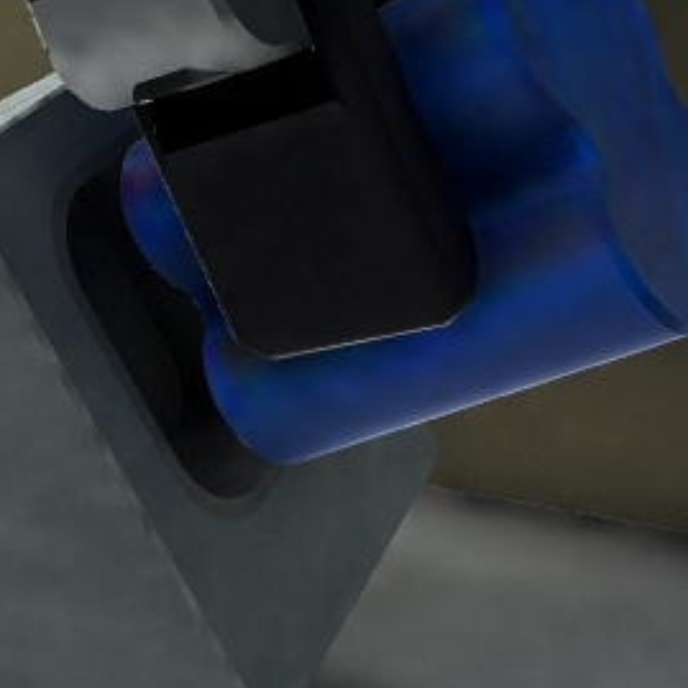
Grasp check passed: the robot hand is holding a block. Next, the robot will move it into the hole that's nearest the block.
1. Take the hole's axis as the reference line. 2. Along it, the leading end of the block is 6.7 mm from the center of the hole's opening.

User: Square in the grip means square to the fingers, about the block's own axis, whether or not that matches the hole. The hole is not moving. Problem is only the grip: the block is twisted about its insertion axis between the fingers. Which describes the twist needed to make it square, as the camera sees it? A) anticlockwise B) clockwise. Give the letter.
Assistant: A
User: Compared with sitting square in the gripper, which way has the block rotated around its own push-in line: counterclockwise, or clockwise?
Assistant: It has rotated clockwise, by 7 degrees.
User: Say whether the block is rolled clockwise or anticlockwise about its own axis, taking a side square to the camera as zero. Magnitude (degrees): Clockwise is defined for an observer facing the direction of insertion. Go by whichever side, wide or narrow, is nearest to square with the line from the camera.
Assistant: anticlockwise, 3°
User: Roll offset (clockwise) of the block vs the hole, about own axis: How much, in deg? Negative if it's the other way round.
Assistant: 10
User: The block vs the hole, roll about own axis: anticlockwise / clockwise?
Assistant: clockwise
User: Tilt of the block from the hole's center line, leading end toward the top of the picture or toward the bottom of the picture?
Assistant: down
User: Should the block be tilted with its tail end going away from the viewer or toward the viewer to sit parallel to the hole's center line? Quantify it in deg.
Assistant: away, 1°
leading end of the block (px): (257, 275)
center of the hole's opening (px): (206, 296)
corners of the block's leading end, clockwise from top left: (89, 159), (261, 96), (403, 376), (254, 494)
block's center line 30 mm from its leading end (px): (527, 159)
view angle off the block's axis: 60°
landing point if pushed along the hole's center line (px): (205, 294)
